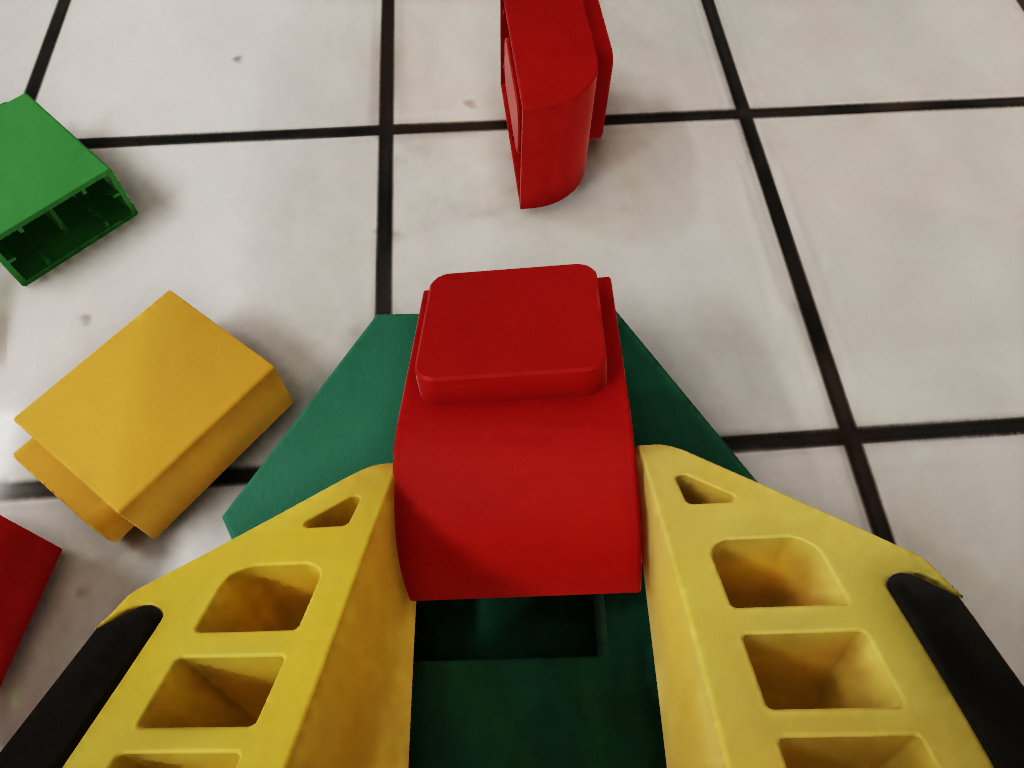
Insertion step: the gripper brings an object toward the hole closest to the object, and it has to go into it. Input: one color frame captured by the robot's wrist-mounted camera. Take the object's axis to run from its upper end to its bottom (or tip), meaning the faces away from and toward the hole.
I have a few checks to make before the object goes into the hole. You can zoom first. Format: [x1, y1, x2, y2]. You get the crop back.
[270, 160, 790, 680]
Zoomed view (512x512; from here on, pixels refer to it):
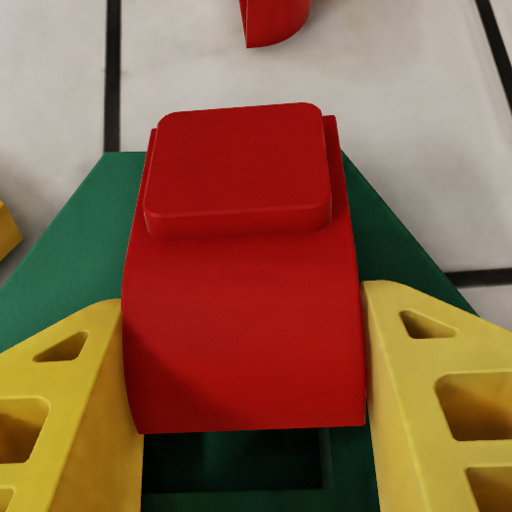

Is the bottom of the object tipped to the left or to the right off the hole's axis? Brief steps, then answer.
Bottom at (251, 301)
20 mm back along its center line: (238, 208)
If it were straight, that would be at (254, 245)
The difference has a component of 16.6 px to the left
At about 7.04 px/mm, that's 16.6 / 7.04 = 2.4 mm
Its upper end leans asin(2.4 / 20) = 7° that way, so its bottom points to the right
Answer: Right

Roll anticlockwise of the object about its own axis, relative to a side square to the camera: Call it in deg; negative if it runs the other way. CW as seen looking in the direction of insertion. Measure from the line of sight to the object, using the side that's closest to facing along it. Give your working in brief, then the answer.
Across its bottom, its midline runs from (155, 306) to (349, 296)
Square to the camera, that would run from (154, 314) to (347, 288)
So it's rolled about 6° clockwise
Answer: -6

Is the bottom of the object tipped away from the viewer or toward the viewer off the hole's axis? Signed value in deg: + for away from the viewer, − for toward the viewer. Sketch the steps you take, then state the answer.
If it were straight, the object would be seen about 23° from end-on
It's seen about 43° from end-on
Its upper end leans 43 - 23 = 20° away from the viewer, so its bottom points toward the viewer
Answer: -20

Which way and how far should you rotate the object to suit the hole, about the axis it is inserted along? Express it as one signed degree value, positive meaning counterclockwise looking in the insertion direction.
+2°

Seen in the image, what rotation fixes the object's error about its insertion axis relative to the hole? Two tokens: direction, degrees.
anticlockwise 2

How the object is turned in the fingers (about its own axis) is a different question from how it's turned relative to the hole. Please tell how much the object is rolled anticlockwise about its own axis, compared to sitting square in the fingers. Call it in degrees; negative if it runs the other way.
0

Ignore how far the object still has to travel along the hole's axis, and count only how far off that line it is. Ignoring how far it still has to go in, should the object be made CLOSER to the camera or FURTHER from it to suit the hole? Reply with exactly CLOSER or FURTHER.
CLOSER
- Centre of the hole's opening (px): (227, 343)
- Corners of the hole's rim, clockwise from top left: (138, 223), (310, 219), (333, 488), (126, 494)
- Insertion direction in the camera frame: [-0.01, 0.49, 0.87]
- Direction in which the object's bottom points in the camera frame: [0.10, 0.75, 0.65]
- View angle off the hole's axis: 19 degrees
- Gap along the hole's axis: 11.3 mm
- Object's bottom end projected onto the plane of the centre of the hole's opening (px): (249, 326)
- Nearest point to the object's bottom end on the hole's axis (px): (226, 320)
